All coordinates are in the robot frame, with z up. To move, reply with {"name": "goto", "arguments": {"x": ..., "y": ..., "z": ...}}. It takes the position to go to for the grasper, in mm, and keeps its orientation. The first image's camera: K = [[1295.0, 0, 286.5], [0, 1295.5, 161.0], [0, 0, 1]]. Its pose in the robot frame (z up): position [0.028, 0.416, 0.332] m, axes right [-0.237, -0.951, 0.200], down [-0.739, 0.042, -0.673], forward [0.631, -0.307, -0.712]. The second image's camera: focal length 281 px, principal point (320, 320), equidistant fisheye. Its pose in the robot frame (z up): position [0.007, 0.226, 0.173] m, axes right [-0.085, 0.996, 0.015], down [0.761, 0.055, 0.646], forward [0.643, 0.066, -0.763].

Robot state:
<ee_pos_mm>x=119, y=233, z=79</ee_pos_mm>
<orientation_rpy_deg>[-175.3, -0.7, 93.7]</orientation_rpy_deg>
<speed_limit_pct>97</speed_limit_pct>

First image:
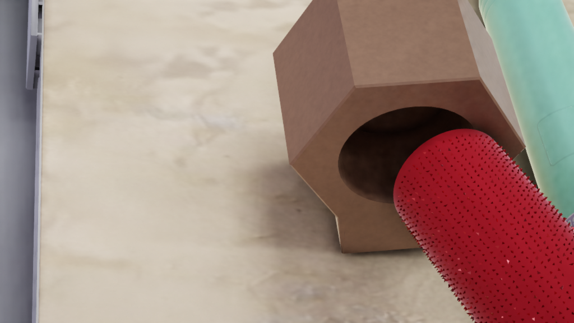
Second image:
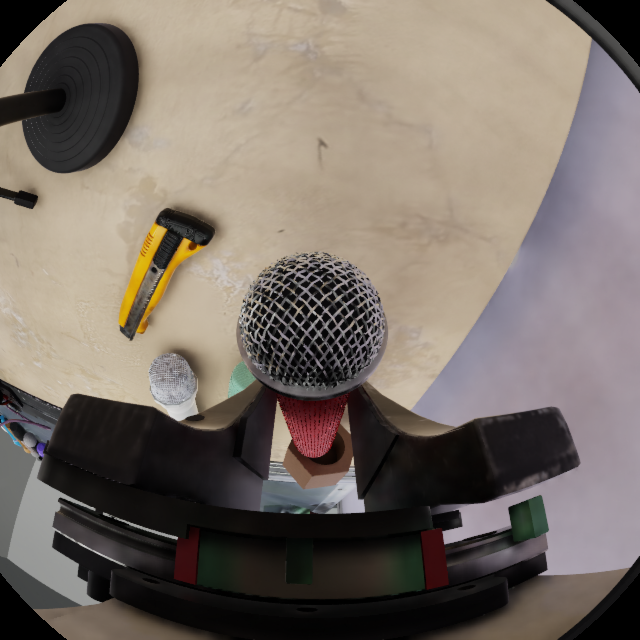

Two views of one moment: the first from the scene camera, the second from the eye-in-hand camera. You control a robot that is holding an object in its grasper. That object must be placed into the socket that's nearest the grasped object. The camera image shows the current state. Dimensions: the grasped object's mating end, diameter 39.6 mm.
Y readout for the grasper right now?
233 mm
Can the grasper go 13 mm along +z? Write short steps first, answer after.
Now at x=119, y=233, z=79
Move by x=0, y=0, z=13
x: 119 + 0 = 119
y: 233 + 0 = 233
z: 79 + 13 = 92
Answer: {"name": "goto", "arguments": {"x": 119, "y": 233, "z": 92}}
